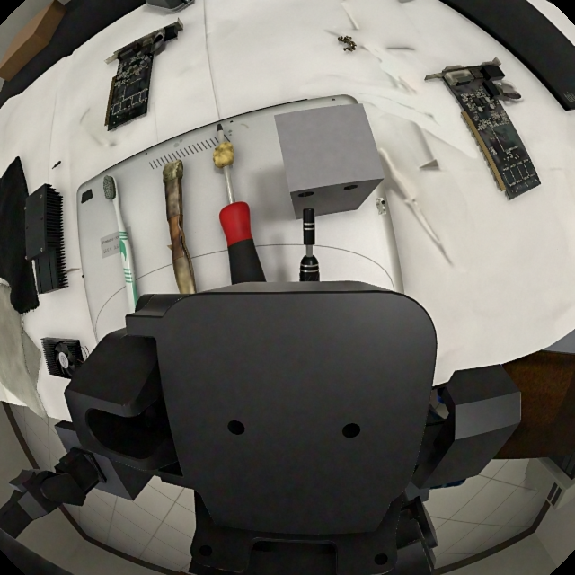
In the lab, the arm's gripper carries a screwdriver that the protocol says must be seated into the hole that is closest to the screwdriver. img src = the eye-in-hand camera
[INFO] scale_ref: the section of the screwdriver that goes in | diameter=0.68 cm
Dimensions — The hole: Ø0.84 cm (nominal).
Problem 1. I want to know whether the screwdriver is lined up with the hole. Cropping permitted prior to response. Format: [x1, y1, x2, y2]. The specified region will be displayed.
[260, 160, 360, 260]
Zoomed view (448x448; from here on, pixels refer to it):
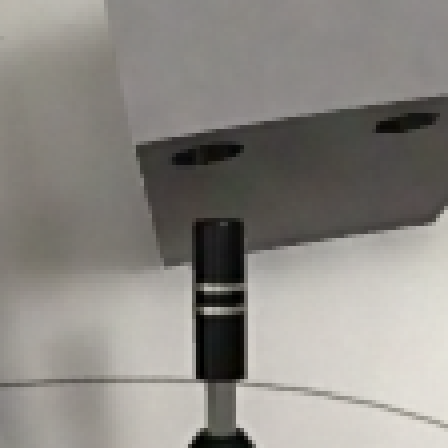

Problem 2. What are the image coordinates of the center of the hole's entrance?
(207, 155)

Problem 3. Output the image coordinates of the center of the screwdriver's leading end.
(218, 219)

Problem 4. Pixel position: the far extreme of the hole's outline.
(208, 163)

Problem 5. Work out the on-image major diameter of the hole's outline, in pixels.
69 px

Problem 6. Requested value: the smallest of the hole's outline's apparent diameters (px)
18 px

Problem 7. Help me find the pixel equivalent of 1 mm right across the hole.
8.3

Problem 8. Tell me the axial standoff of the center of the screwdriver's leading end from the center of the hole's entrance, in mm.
8 mm

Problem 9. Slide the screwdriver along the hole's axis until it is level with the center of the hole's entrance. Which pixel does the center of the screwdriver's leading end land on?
(206, 159)

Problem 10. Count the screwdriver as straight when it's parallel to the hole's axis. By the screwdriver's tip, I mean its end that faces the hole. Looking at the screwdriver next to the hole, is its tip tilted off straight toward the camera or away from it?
Its tip is tilted off toward the camera.

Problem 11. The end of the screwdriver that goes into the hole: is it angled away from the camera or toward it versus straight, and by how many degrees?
Toward the camera, 17°

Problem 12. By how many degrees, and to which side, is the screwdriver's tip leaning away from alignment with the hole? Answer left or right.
10 degrees, right

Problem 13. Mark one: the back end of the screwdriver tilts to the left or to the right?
left

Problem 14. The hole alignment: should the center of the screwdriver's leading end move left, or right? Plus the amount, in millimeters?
0 mm

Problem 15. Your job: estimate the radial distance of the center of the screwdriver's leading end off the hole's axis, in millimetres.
2 mm
